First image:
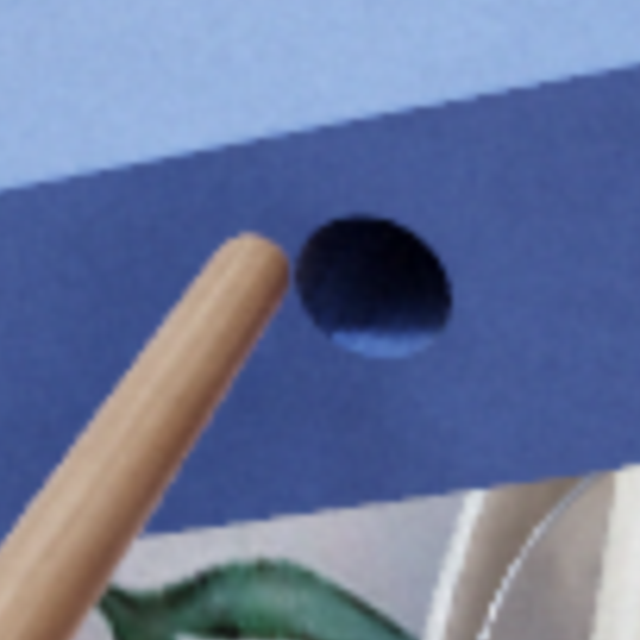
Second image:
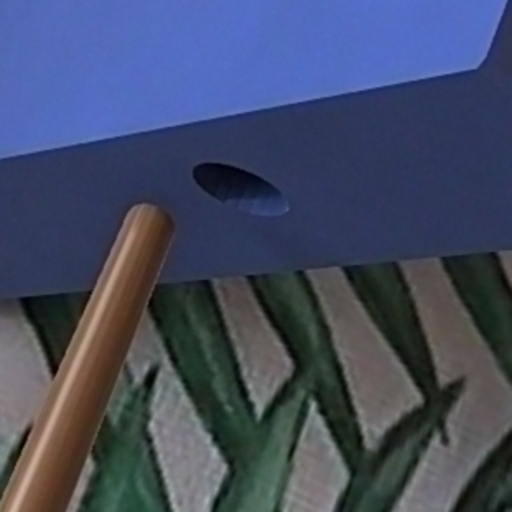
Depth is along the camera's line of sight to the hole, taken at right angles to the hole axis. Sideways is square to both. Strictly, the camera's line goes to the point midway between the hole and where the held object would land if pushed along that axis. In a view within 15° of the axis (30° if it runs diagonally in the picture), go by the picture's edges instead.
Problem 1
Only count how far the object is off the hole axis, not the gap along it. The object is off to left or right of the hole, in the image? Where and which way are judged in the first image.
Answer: Left

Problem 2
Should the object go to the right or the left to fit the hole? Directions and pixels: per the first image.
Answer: It should go to the right.

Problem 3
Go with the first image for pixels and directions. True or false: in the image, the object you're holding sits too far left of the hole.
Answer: True

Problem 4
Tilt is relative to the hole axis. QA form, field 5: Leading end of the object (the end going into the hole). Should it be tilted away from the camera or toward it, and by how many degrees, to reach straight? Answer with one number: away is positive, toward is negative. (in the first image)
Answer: 2°

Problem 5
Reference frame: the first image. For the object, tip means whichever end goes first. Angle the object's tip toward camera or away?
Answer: away

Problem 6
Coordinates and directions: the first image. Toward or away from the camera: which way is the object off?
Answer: Toward the camera

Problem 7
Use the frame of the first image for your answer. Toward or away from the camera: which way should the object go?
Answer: Away from the camera
